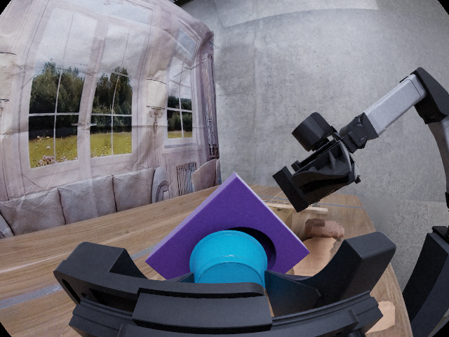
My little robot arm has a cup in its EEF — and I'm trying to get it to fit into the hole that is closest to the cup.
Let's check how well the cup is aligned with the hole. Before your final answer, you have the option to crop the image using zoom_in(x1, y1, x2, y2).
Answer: zoom_in(130, 167, 300, 337)
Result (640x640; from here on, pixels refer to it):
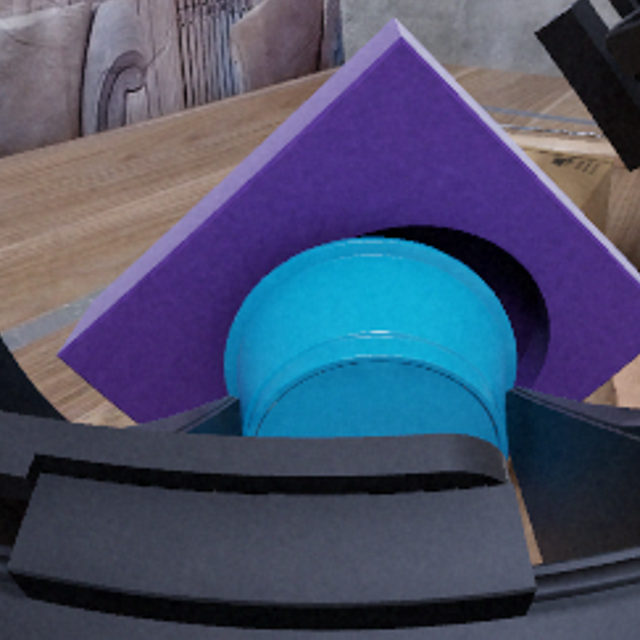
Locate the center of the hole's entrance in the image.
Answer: x=411, y=350
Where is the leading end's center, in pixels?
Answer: x=371, y=371
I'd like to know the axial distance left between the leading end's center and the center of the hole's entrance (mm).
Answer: 8.8
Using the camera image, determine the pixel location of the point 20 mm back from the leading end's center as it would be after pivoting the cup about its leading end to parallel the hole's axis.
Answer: x=372, y=418
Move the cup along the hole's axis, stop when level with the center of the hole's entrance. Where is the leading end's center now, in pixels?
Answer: x=370, y=352
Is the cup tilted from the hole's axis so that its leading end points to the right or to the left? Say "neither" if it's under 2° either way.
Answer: neither
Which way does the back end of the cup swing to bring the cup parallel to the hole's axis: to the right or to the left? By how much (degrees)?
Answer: 1° left
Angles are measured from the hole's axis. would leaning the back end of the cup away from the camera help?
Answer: yes
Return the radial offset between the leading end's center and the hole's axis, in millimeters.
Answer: 11.1
